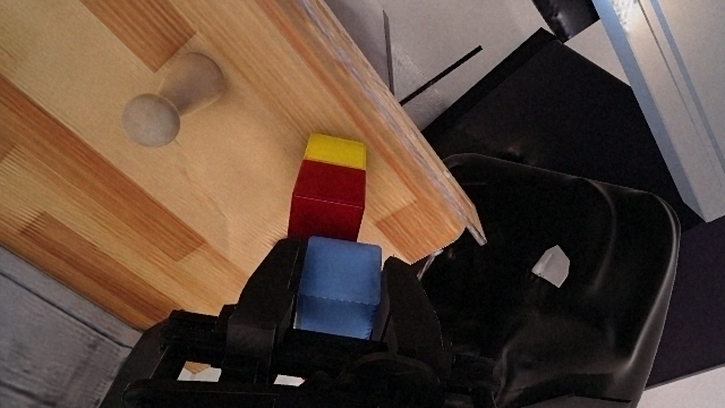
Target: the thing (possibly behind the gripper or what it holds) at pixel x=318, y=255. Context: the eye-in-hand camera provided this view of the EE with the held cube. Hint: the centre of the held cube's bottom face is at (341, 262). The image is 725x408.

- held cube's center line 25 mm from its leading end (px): (335, 313)
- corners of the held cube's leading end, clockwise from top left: (309, 234), (381, 245), (370, 287), (305, 278)
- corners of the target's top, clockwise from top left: (291, 193), (365, 205), (341, 307), (279, 298)
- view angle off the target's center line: 42 deg
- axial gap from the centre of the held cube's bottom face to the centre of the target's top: 3.9 mm
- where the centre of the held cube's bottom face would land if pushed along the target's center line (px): (342, 256)
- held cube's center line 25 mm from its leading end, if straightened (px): (337, 307)

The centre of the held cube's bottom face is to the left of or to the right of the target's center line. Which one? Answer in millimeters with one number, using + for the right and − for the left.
10.3

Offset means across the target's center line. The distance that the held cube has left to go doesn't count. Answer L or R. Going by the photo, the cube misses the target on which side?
R

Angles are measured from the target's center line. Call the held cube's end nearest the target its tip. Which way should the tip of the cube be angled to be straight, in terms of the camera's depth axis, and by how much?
Away from the camera, 8°

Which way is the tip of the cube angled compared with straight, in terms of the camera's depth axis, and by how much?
Toward the camera, 8°

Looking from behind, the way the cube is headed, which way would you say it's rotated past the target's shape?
Counterclockwise.

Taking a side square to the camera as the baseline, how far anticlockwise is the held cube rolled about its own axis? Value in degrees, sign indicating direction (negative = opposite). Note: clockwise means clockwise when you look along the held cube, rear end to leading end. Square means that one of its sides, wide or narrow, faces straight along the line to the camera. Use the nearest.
-2
